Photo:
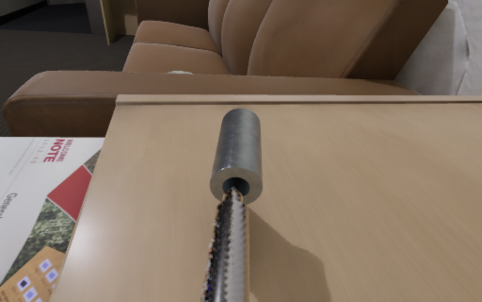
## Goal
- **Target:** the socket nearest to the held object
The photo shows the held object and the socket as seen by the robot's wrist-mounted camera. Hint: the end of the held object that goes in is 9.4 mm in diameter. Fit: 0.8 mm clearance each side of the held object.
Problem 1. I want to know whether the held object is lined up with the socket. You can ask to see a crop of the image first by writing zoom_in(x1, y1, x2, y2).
zoom_in(130, 30, 390, 290)
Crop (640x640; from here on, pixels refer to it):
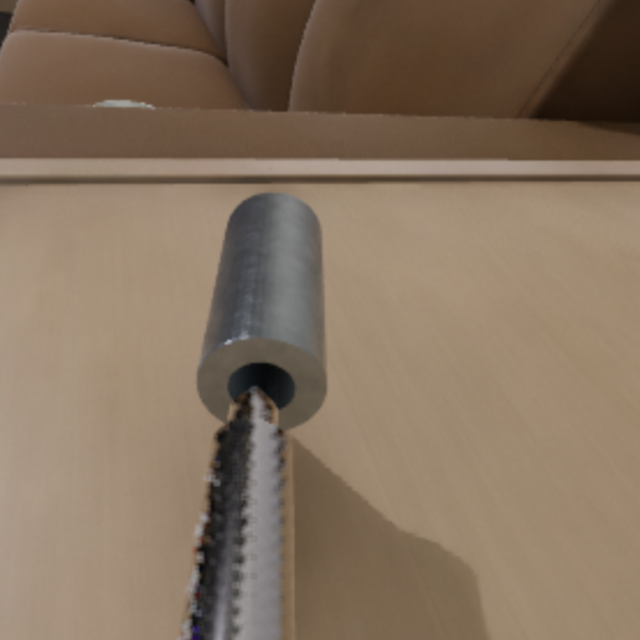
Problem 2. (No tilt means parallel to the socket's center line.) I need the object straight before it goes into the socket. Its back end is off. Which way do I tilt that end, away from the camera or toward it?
Away from the camera.
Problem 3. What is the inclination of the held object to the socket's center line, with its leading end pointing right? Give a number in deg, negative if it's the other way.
-1
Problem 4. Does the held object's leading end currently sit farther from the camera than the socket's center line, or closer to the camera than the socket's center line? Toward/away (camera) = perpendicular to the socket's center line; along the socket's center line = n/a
closer
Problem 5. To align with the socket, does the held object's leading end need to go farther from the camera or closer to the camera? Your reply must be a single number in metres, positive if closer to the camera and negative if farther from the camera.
-0.0138
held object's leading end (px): (255, 389)
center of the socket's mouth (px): (261, 388)
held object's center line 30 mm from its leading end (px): (240, 590)
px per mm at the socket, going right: 6.3
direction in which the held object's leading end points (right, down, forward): [0.02, -0.45, 0.89]
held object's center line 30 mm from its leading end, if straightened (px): (233, 623)
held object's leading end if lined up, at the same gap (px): (255, 461)
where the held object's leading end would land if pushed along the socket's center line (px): (261, 319)
